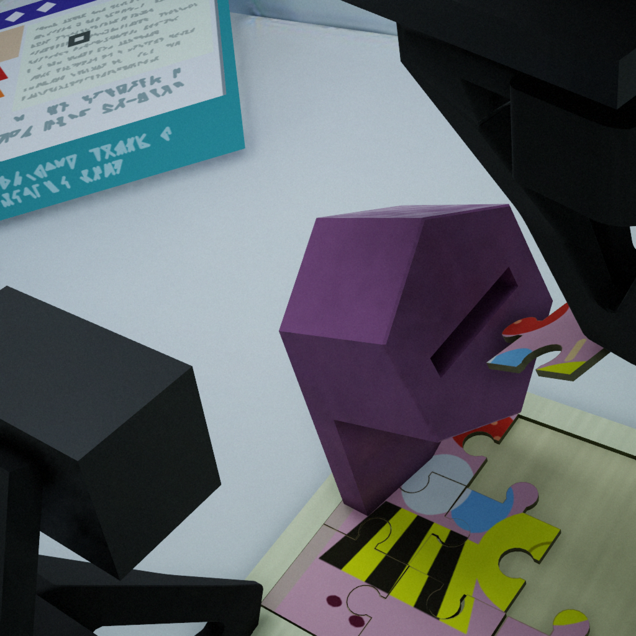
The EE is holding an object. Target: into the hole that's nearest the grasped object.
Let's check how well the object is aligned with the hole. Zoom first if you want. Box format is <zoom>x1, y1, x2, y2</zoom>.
<zoom>360, 180, 630, 450</zoom>
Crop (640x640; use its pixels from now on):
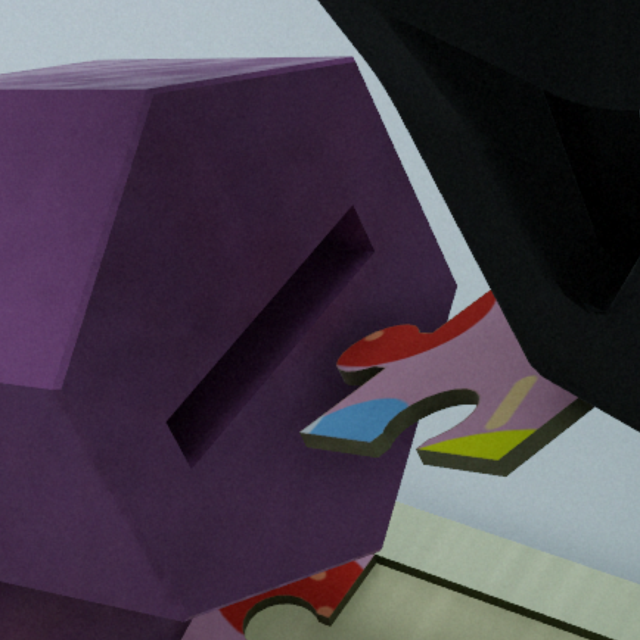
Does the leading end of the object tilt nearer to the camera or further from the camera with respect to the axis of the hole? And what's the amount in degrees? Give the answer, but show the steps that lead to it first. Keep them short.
If it were straight, the object would be seen about 51° from end-on
It's seen about 36° from end-on
Its back end leans 51 - 36 = 15° nearer to the camera, so its leading end points further from the camera
=> further, 15 deg
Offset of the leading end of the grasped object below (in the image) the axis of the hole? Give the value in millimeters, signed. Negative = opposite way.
1.2
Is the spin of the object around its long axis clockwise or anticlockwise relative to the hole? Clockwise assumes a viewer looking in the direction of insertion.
clockwise
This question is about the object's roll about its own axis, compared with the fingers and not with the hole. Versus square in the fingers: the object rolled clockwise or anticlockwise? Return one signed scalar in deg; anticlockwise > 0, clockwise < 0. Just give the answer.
-1
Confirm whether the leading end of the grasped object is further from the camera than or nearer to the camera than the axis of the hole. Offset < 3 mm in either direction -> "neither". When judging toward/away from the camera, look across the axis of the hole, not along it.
further
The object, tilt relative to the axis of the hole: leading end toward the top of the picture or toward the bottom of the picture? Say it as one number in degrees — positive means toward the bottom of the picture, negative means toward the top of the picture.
1
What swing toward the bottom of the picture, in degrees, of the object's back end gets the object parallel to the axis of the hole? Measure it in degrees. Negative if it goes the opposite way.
1
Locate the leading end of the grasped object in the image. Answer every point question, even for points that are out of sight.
x=354, y=353
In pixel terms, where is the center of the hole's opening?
x=274, y=333
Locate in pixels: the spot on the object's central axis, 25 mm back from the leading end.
x=516, y=365
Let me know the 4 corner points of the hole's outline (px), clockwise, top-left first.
x=352, y=204, x=374, y=251, x=191, y=469, x=165, y=422
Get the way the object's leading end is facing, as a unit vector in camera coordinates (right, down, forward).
[-0.43, -0.03, 0.90]
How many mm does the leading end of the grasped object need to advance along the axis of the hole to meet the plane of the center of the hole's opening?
3.0 mm
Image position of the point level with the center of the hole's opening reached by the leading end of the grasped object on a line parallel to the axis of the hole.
x=331, y=350
